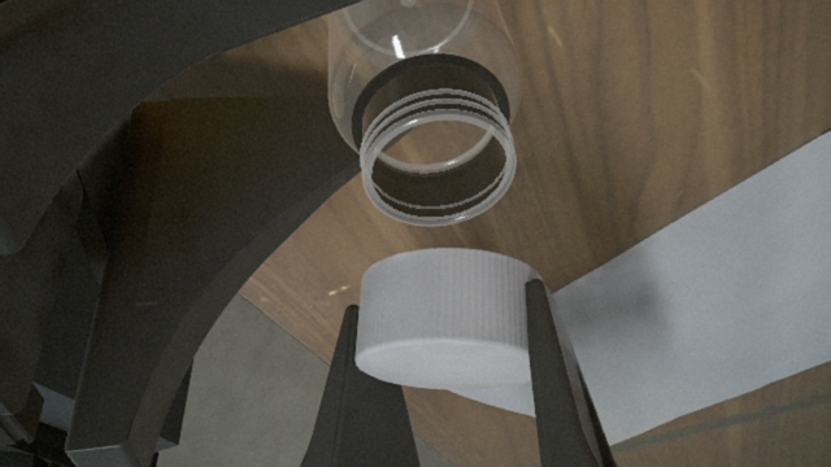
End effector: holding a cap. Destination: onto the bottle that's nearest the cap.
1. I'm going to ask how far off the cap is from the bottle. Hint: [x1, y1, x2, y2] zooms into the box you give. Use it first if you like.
[220, 17, 670, 467]
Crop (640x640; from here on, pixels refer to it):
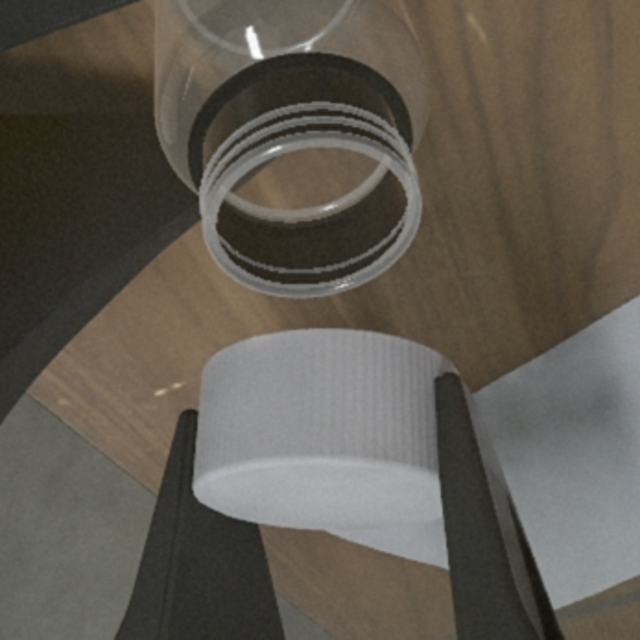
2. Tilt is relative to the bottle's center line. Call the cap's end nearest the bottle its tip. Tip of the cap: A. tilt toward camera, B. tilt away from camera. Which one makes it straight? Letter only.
B
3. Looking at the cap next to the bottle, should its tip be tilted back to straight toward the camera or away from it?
Its tip should be tilted back away from the camera.
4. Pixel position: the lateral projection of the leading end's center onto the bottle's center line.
(329, 320)
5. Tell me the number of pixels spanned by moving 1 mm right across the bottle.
6.8
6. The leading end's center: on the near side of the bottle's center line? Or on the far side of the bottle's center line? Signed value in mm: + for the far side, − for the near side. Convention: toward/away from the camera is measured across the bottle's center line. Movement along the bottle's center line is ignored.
13
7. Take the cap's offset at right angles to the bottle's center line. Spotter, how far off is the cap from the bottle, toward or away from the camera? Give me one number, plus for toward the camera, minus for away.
-13 mm
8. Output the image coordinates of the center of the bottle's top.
(313, 227)
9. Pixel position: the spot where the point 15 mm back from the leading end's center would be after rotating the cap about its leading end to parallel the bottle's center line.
(336, 468)
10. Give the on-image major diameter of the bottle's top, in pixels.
222 px
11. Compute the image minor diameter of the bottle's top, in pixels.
160 px
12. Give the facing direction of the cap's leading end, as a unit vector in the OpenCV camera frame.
[0.04, -0.89, 0.45]
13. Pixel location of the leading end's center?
(322, 377)
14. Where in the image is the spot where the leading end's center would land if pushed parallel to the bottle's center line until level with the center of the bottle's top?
(308, 286)
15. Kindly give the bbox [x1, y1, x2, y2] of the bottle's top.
[202, 137, 422, 300]
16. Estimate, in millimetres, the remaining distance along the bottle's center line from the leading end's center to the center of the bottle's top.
18 mm
